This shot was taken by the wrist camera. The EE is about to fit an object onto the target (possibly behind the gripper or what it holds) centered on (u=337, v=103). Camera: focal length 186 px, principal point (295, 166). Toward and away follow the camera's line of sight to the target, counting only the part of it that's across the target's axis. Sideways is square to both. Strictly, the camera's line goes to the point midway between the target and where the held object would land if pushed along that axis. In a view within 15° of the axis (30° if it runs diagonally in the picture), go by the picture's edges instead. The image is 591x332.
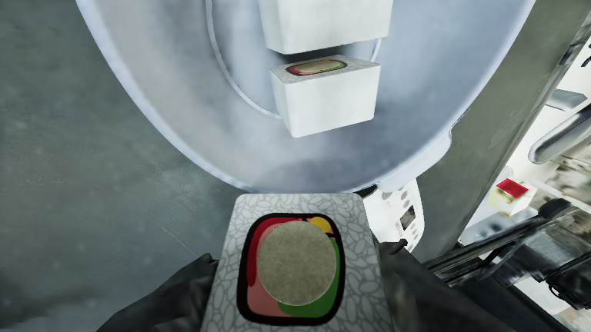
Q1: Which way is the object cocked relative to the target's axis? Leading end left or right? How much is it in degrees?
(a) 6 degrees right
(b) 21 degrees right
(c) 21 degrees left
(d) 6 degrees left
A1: b
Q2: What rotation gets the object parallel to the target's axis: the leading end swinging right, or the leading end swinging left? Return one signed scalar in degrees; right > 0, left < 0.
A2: -21
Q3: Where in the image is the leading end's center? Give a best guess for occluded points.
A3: (298, 156)
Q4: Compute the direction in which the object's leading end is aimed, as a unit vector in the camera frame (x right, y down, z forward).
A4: [0.03, -0.74, 0.67]
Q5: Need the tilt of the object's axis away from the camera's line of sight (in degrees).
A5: 45
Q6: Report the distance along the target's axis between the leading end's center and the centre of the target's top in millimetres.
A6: 11 mm
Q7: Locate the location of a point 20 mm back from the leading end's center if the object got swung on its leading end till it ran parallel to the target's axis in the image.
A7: (318, 194)
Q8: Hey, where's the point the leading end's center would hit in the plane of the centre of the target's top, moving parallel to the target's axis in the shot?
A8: (291, 142)
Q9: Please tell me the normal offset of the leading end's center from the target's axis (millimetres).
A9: 23
